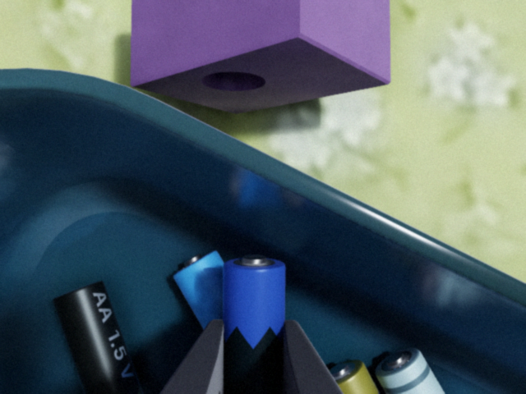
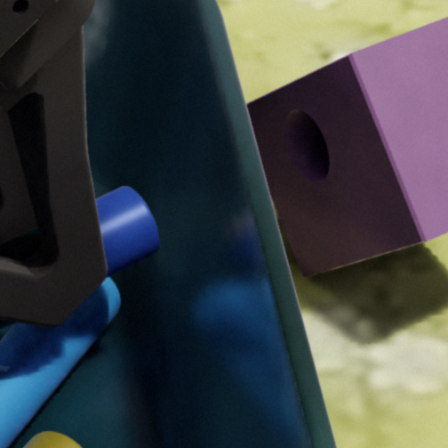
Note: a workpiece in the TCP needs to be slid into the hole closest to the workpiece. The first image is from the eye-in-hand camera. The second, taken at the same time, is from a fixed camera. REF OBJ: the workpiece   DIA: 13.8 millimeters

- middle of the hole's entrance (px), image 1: x=233, y=82
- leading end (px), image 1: x=254, y=256
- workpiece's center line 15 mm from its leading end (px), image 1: x=253, y=322
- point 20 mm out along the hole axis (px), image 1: x=233, y=167
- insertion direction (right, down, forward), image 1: [0.00, -1.00, 0.05]
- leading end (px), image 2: x=147, y=215
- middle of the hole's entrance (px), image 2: x=306, y=146
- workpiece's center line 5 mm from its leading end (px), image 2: x=124, y=226
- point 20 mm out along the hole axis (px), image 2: x=222, y=179
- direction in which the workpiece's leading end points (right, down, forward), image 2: [0.83, -0.41, 0.39]
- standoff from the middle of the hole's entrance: 40.0 mm
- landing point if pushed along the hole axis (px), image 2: x=321, y=146
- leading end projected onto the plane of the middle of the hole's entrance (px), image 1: x=254, y=78
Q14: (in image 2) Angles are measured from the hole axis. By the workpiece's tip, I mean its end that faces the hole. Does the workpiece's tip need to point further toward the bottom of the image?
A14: Yes
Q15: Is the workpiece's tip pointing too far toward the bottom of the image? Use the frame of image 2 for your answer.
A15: No
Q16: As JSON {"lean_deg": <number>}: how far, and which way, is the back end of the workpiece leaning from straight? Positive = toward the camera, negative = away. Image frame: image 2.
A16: {"lean_deg": -4.0}
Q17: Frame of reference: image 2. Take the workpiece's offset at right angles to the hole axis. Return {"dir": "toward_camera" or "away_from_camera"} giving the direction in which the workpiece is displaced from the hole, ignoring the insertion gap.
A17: {"dir": "toward_camera"}
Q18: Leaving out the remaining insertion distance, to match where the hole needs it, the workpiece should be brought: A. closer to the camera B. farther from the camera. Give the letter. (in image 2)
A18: B
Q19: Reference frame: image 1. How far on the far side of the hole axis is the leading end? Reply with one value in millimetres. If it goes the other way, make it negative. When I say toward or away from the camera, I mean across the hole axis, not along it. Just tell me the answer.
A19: -2.8
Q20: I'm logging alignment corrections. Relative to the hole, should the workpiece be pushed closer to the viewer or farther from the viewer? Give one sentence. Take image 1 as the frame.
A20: It should be pushed farther from the viewer.
